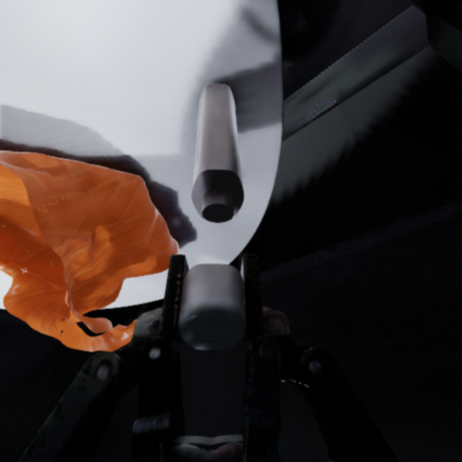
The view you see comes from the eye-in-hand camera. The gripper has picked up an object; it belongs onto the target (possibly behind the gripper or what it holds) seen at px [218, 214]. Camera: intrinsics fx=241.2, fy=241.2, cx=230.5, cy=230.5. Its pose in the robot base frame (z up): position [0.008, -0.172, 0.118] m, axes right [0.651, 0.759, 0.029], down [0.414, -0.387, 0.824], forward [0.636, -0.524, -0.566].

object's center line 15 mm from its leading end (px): (212, 319)
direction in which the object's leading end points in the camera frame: [-0.02, -0.71, 0.70]
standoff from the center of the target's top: 42.3 mm
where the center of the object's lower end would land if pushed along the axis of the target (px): (214, 223)
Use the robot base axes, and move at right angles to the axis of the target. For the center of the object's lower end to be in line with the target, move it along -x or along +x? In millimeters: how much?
4.9 mm -x
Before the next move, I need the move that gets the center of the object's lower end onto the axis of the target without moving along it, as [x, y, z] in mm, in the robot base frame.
[-4.9, 7.4, 0.0]
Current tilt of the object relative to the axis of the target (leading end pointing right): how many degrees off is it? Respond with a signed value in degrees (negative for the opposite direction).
1
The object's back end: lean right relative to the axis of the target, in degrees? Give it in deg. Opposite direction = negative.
-1
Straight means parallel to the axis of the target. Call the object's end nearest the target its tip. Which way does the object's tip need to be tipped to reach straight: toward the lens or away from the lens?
Toward the lens, by 10°.
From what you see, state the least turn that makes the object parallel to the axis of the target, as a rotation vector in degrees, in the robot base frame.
[6, 8, 0]
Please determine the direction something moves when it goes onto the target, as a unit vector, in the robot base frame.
[0.00, 0.00, -1.00]
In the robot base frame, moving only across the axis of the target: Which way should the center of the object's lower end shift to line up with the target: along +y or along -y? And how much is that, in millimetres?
7.4 mm +y
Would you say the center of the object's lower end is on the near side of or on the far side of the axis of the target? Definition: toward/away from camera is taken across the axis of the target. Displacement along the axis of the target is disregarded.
far side
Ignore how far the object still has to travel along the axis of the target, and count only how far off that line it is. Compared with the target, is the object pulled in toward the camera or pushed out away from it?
Pushed out
